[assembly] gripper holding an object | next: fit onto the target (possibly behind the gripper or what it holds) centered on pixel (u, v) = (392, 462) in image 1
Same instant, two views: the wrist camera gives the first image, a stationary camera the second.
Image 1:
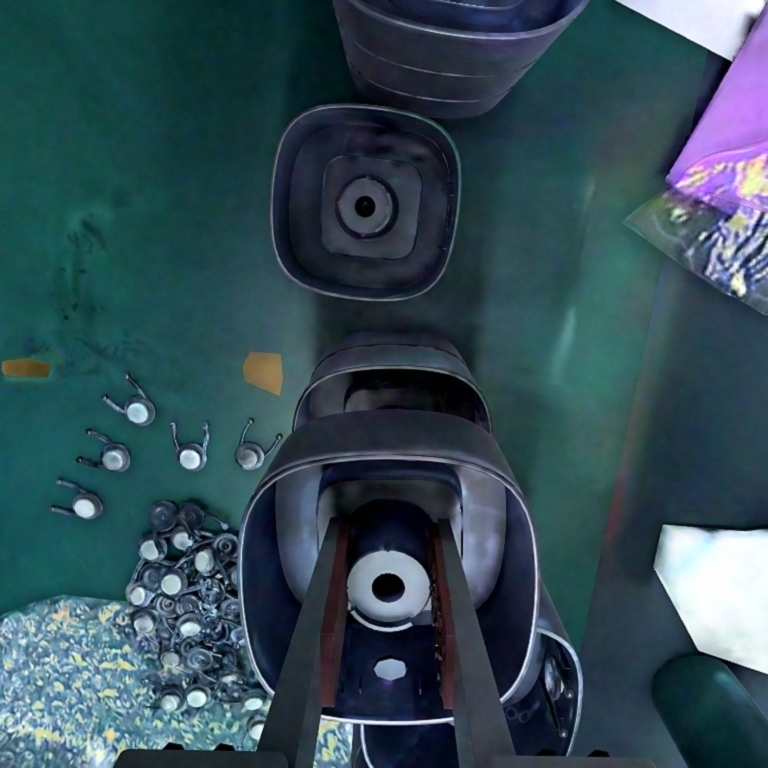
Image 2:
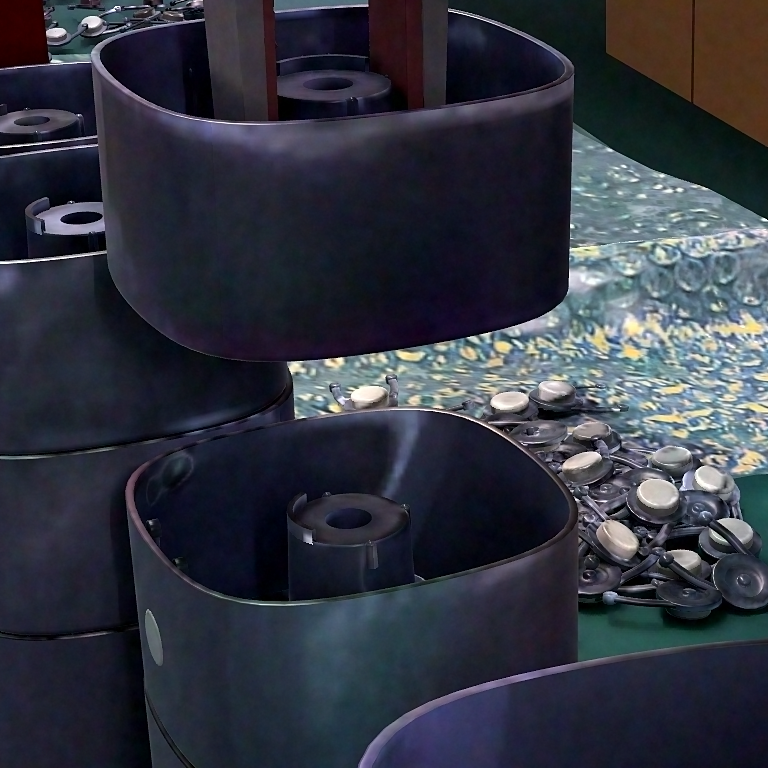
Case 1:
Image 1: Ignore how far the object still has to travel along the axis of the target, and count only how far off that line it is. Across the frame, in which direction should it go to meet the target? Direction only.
right
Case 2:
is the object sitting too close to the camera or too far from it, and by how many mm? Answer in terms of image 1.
too far from the camera, 4.3 mm
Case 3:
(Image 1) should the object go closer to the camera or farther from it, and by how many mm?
closer to the camera, 4.3 mm
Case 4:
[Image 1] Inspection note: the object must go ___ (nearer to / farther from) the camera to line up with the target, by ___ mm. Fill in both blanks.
Nearer to, 4.3 mm
